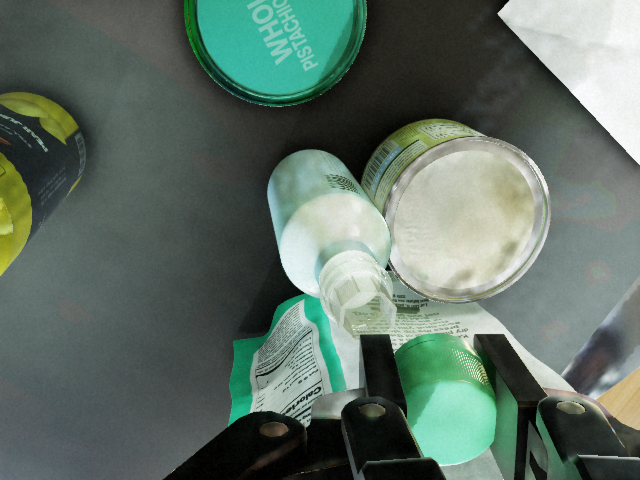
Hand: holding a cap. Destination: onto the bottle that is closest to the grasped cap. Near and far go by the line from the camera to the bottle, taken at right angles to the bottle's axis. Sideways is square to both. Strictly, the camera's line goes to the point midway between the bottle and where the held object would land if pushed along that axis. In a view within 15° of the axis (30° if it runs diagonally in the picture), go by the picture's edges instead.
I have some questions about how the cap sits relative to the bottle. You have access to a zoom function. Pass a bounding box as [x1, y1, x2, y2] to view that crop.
[260, 210, 530, 480]
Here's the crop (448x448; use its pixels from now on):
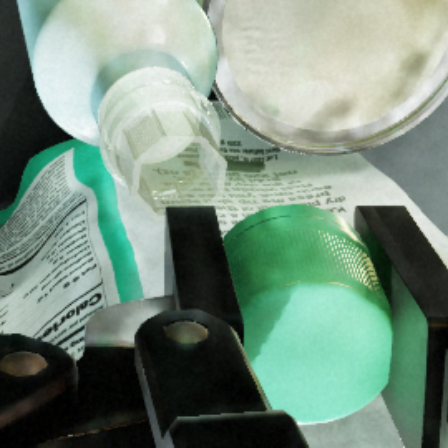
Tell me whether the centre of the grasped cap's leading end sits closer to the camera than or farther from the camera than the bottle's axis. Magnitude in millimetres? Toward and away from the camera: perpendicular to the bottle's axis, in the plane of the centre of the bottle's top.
Closer, 6.2 mm
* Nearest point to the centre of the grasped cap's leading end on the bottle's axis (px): x=248, y=332
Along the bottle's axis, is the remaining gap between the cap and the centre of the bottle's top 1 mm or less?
No
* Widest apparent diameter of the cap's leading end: 162 px
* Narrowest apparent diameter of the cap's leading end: 136 px
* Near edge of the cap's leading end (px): x=258, y=210
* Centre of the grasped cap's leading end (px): x=289, y=274
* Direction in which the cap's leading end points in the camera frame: [0.01, -0.37, 0.93]
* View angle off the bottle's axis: 29.0 degrees
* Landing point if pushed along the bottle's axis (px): x=209, y=133
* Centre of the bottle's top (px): x=179, y=179
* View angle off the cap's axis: 34.1 degrees
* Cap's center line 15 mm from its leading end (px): x=305, y=334
